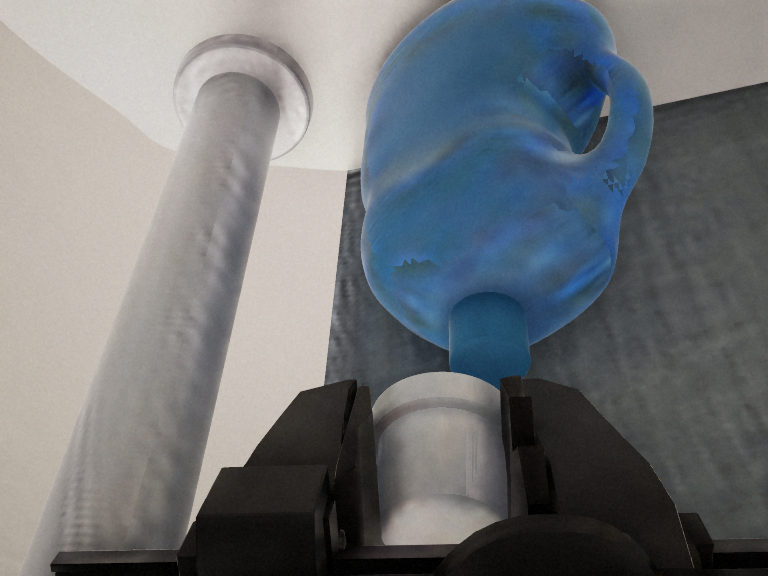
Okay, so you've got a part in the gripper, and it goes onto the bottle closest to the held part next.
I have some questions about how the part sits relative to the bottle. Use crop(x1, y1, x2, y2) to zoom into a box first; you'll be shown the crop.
crop(230, 186, 620, 576)
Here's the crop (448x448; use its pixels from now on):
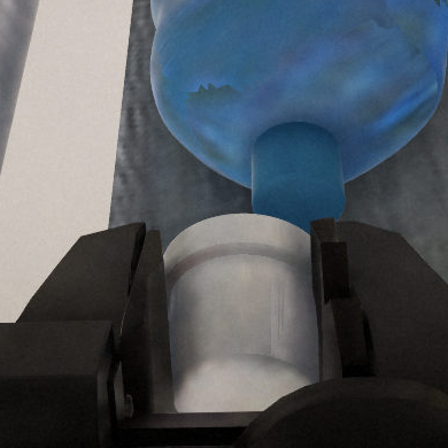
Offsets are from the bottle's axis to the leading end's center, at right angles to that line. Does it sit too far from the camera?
No.
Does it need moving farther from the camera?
Yes.
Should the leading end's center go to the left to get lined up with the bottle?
No
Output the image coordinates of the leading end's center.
(243, 270)
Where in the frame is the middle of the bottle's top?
(298, 206)
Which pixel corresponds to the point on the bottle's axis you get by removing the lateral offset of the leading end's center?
(303, 281)
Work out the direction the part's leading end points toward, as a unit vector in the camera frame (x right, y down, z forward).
[0.05, -0.63, 0.77]
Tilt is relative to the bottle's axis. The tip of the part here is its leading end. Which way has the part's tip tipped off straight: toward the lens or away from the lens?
Away from the lens, by 4°.
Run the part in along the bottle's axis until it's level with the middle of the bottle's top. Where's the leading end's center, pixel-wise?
(243, 195)
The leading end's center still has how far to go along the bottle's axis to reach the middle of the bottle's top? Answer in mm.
15.5 mm
